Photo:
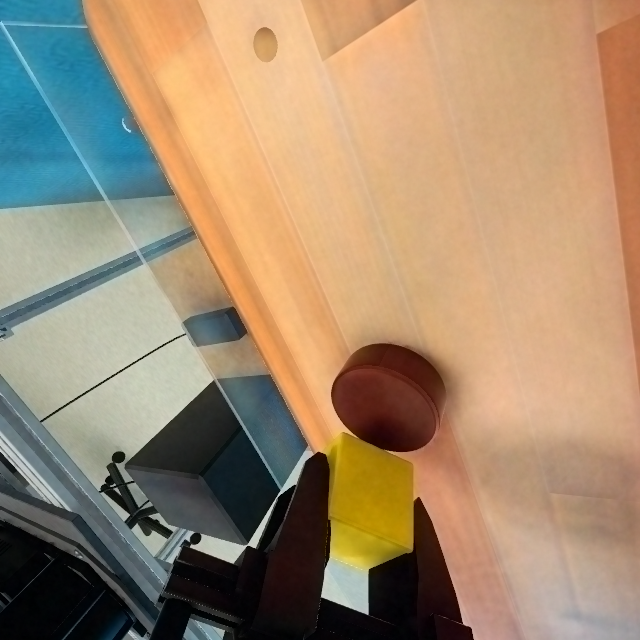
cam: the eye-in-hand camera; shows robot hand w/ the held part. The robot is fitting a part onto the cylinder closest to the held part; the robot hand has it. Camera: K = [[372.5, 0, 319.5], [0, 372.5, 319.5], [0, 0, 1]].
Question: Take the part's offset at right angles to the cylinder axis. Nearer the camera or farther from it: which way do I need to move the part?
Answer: Nearer the camera.

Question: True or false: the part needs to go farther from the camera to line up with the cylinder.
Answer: False

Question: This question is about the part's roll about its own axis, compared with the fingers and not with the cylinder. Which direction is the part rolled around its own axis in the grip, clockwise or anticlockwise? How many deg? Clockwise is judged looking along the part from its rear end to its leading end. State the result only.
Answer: 0°

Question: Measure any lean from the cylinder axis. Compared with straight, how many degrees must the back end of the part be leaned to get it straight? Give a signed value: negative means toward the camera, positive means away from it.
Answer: -4°

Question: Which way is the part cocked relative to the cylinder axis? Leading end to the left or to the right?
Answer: Left
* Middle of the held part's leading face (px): (359,462)
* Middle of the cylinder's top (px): (380,413)
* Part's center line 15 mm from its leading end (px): (354,502)
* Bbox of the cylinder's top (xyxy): [329, 367, 437, 454]
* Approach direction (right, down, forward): [0.43, -0.49, 0.75]
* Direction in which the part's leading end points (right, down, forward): [0.19, -0.63, 0.76]
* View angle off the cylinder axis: 48°
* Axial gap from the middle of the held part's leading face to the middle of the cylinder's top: 11.8 mm
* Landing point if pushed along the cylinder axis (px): (369,439)
